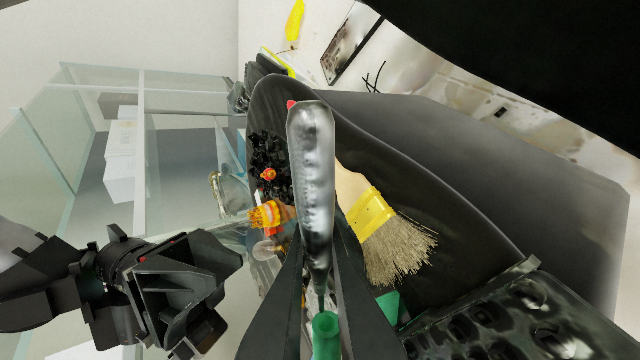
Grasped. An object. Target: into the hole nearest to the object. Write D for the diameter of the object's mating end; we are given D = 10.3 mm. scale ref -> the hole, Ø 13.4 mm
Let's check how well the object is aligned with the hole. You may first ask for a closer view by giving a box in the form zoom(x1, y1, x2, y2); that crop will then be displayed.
zoom(270, 250, 370, 350)
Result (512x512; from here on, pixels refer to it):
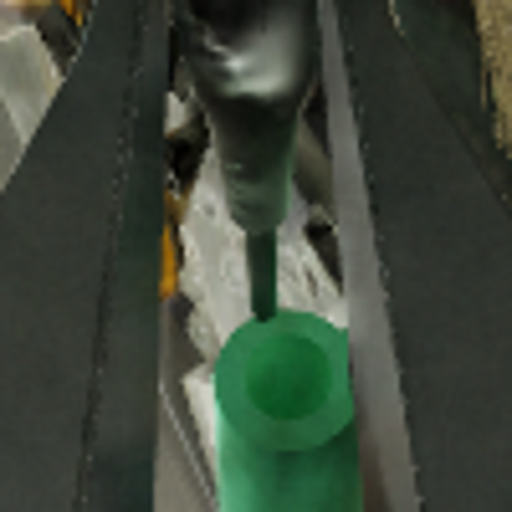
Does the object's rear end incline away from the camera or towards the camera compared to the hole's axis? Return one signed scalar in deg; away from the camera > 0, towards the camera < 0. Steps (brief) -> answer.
Leading end at (264, 307)
50 mm back along its center line: (249, 64)
If it were straight, that would be at (254, 29)
The difference has a component of 32.1 px towards the camera
At about 4.78 px/mm, that's 32.1 / 4.78 = 6.7 mm
Its rear end leans asin(6.7 / 50) = 8° that way, so its leading end points away from the camera
Answer: -8
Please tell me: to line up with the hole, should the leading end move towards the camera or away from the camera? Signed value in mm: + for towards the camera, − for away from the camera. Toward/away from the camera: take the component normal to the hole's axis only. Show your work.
Leading end at (264, 307), hole at (287, 375)
Gap along the axis ≈ 3.8 mm
Pushed straight in, it lands at (265, 327)
Its miss has a component of 49.0 px away from the camera
Scale that way ≈ 6.16 px/mm
Offset = 49.0 / 6.16 = 8.0 mm
Answer: 8.0
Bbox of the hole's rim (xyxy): [243, 333, 332, 420]
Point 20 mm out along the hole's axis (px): (284, 268)
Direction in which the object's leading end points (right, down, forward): [0.04, 0.91, 0.41]
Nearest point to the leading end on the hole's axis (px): (287, 355)
